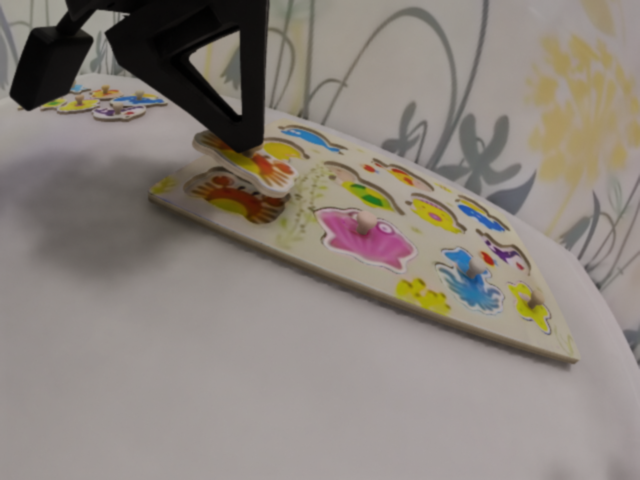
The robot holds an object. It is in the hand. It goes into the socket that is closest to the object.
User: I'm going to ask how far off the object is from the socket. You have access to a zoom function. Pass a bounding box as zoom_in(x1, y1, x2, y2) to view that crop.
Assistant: zoom_in(130, 100, 360, 330)
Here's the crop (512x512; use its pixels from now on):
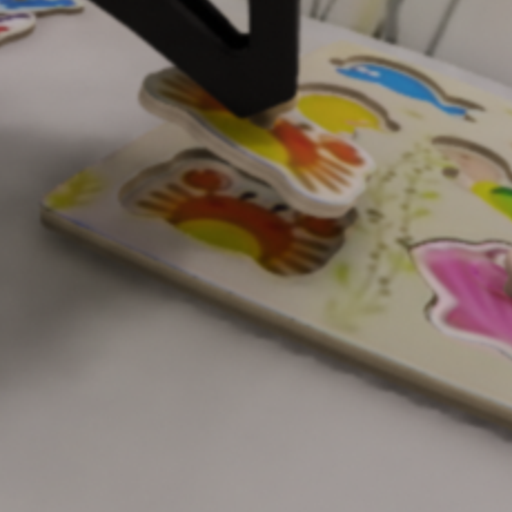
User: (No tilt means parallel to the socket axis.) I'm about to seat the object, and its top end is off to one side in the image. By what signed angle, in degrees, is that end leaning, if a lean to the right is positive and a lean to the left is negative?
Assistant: 14.6°
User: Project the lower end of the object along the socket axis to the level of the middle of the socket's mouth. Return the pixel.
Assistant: x=247, y=203
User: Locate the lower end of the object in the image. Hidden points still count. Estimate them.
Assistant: x=260, y=135
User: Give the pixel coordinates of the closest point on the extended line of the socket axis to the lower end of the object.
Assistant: x=253, y=133
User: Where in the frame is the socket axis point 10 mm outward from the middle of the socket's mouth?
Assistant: x=246, y=167
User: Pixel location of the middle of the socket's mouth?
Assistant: x=241, y=201
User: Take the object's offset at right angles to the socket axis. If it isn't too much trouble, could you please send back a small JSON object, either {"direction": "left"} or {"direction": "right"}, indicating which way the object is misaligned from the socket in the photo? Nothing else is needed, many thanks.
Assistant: {"direction": "right"}
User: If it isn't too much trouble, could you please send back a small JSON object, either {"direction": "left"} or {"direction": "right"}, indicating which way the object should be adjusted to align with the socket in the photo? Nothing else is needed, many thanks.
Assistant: {"direction": "left"}
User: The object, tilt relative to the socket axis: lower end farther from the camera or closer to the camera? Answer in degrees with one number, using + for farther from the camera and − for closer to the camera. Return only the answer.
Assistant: -0.3
